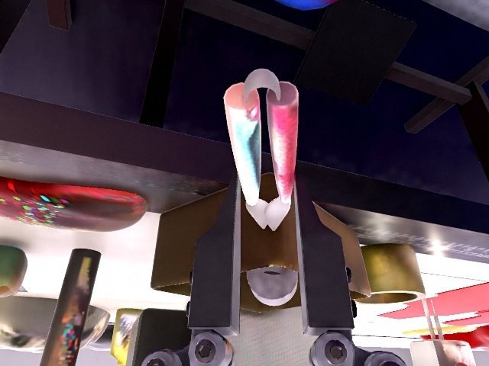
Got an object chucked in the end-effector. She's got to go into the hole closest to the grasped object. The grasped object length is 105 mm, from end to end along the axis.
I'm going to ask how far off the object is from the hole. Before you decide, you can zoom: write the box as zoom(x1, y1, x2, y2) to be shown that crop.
zoom(210, 170, 350, 310)
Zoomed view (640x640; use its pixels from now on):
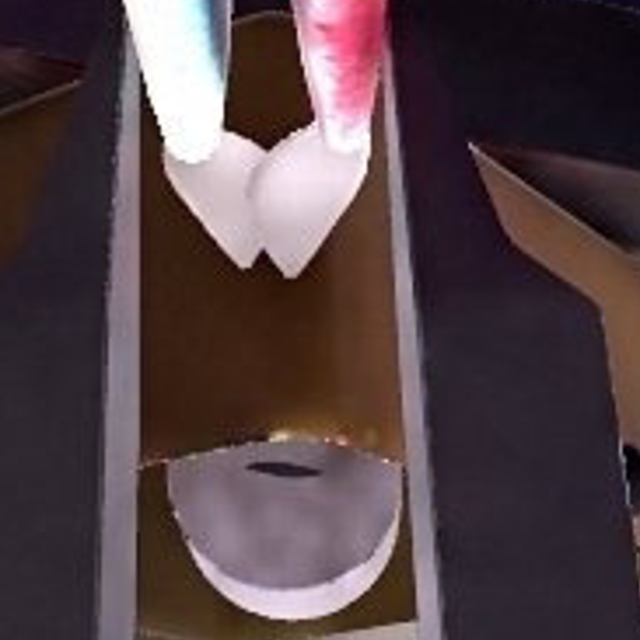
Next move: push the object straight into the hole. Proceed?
No. Move the object 2.4 mm left. Then push it straight in.
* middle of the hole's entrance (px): [283, 469]
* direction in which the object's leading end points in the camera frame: [0.09, 0.51, 0.85]
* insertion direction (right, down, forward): [0.12, 0.50, 0.86]
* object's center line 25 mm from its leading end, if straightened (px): [254, 183]
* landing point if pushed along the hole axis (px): [297, 471]
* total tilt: 2 degrees
